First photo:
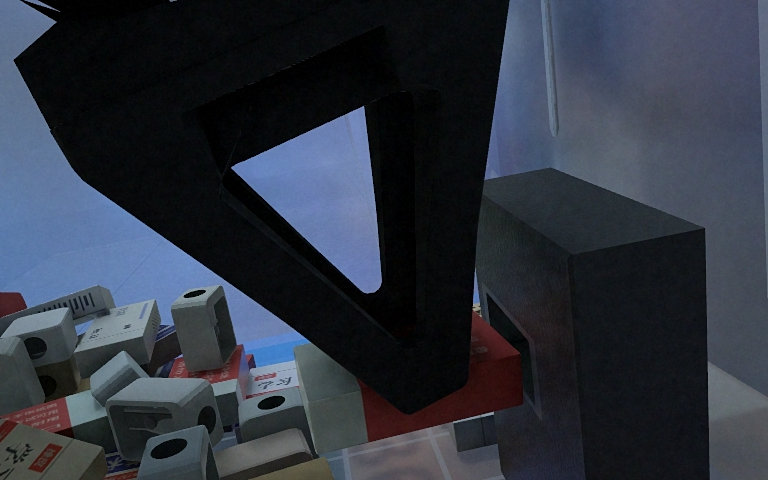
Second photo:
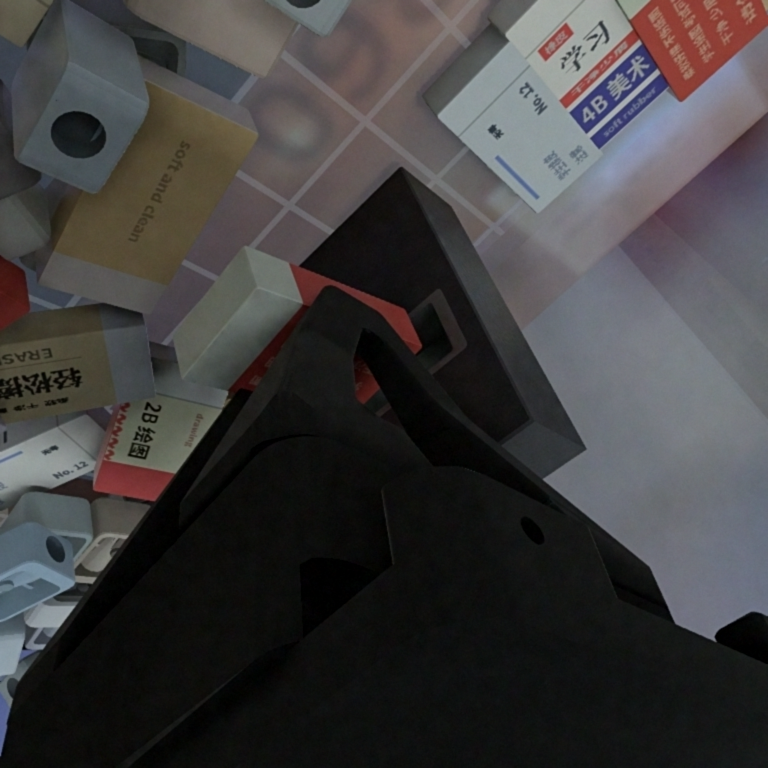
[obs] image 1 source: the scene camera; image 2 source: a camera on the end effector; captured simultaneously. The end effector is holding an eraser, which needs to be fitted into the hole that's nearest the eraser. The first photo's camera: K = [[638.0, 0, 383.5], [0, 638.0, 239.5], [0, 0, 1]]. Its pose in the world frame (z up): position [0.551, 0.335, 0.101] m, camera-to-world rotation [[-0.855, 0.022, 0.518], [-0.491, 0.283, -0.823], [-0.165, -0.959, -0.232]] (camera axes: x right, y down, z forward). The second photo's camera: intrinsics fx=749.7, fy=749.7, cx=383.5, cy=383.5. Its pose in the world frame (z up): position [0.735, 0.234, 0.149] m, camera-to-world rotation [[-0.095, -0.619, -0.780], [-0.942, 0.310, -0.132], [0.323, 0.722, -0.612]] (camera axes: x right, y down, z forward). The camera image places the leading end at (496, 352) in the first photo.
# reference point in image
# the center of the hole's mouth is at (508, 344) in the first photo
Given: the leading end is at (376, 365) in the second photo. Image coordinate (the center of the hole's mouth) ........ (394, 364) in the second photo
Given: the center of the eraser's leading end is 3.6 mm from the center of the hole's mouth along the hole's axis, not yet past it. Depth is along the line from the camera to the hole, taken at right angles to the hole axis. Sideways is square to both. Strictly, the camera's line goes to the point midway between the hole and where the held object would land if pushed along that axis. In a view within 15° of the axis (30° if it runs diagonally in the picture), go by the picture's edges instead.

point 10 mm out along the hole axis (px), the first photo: (466, 353)
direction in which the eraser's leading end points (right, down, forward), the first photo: [0.96, -0.17, 0.20]
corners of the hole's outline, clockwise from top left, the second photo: (341, 378), (431, 301), (453, 349), (357, 427)
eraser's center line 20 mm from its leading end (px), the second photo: (309, 344)
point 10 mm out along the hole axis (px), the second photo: (365, 350)
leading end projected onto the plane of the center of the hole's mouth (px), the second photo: (386, 370)
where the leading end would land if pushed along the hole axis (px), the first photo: (512, 349)

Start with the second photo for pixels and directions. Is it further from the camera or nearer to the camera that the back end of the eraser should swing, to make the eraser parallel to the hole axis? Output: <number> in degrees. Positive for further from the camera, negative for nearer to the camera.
-1

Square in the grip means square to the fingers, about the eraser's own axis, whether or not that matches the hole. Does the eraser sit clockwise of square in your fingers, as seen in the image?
Yes

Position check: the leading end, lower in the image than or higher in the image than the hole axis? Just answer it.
lower

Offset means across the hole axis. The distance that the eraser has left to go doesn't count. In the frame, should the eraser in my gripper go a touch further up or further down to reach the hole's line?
up

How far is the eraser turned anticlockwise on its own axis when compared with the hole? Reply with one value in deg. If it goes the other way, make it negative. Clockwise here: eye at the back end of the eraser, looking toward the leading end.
0

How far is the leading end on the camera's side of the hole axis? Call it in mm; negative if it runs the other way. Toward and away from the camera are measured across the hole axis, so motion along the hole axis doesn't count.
-1.4

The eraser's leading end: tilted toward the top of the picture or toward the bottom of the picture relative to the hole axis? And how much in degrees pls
7° up

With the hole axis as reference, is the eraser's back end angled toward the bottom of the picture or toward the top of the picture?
down

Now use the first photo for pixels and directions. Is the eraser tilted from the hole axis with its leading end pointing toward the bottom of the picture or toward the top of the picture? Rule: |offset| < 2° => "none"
none

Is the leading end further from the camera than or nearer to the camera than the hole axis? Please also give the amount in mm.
2.0 mm nearer

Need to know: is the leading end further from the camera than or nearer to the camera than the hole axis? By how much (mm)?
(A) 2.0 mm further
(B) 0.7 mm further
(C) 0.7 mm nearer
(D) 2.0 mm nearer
D
